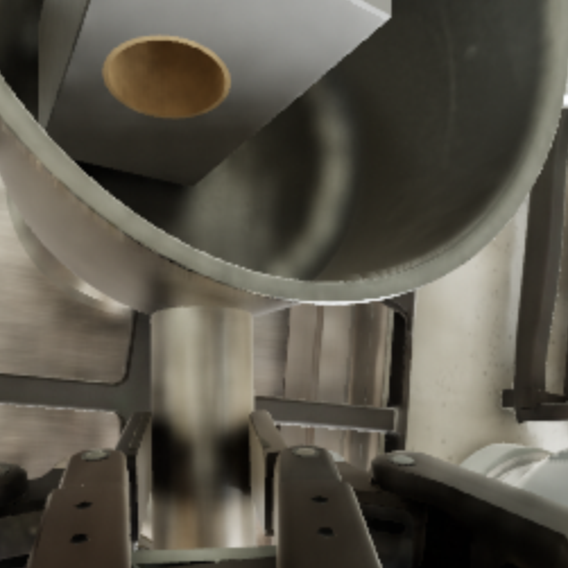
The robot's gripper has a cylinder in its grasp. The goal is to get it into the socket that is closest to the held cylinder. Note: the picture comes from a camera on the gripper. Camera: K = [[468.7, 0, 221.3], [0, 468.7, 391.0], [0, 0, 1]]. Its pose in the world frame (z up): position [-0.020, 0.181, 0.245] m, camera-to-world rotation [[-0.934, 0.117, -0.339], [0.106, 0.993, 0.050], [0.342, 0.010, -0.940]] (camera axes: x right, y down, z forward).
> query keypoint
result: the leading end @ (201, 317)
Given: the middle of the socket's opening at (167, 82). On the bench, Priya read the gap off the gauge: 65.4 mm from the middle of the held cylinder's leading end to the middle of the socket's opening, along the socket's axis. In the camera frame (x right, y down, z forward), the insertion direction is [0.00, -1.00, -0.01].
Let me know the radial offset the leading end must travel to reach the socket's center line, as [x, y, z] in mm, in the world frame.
[12.2, -1.4, 6.0]

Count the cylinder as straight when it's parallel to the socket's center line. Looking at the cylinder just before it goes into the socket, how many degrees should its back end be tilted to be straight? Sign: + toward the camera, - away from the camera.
-3°

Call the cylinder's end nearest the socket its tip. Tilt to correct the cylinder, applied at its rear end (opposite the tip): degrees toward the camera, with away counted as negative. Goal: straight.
-3°

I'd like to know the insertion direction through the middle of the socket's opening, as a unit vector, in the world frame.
[-0.12, -0.99, 0.00]

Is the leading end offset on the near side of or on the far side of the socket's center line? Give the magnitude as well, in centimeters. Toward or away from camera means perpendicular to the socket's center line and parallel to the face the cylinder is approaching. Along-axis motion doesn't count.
0.91 cm to the far side

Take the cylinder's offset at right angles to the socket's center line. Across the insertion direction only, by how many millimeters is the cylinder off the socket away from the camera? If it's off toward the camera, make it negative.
+9.1 mm

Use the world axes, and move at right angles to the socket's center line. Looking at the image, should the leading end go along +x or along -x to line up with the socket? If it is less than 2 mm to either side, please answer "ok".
+x

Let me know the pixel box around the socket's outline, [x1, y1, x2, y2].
[108, 40, 225, 115]

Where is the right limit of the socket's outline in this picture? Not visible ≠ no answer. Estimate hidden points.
(225, 85)

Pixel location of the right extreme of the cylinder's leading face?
(252, 317)

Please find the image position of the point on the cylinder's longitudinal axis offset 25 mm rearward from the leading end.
(202, 398)

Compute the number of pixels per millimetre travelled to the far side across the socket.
2.3

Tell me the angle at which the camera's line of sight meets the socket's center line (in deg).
57

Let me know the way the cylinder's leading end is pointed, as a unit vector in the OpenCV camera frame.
[-0.01, -1.00, 0.04]

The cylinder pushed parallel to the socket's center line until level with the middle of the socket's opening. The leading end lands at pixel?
(202, 103)

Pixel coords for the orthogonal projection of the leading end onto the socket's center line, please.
(167, 312)

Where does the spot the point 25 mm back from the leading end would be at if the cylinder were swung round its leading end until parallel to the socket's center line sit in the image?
(201, 398)
